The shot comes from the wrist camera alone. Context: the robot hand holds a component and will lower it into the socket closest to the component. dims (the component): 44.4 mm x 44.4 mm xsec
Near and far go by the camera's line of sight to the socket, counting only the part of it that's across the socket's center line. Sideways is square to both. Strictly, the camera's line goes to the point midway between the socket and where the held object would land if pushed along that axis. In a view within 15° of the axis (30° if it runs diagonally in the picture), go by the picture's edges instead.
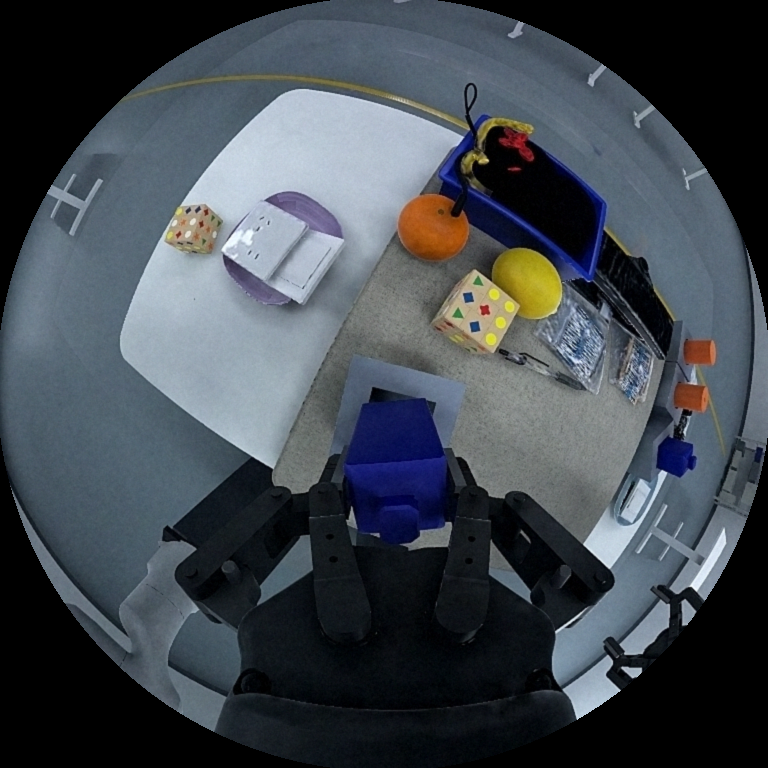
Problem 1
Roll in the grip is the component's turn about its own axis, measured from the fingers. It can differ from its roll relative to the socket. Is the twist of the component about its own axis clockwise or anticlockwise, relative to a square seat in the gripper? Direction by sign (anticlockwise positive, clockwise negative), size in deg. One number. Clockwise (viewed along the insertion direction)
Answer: 7
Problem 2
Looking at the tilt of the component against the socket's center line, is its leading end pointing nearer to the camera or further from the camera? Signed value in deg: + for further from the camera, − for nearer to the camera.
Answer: -8
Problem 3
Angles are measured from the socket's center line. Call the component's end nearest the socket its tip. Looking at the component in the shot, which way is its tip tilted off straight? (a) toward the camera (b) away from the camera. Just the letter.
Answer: a
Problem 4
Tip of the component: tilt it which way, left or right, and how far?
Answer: 8° to the left
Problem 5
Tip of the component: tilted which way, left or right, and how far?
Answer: 8° to the right
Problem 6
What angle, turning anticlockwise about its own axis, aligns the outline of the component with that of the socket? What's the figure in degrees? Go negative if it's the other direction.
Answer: -21
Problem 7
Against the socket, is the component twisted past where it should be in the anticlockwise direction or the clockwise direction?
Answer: anticlockwise
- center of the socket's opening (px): [396, 426]
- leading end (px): [396, 429]
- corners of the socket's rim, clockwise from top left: [372, 386], [436, 402], [418, 463], [356, 449]
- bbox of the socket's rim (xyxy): [356, 386, 436, 463]
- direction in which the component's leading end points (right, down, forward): [0.03, -0.27, 0.96]
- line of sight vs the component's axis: 25°
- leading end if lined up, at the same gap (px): [397, 429]
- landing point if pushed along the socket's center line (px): [395, 426]
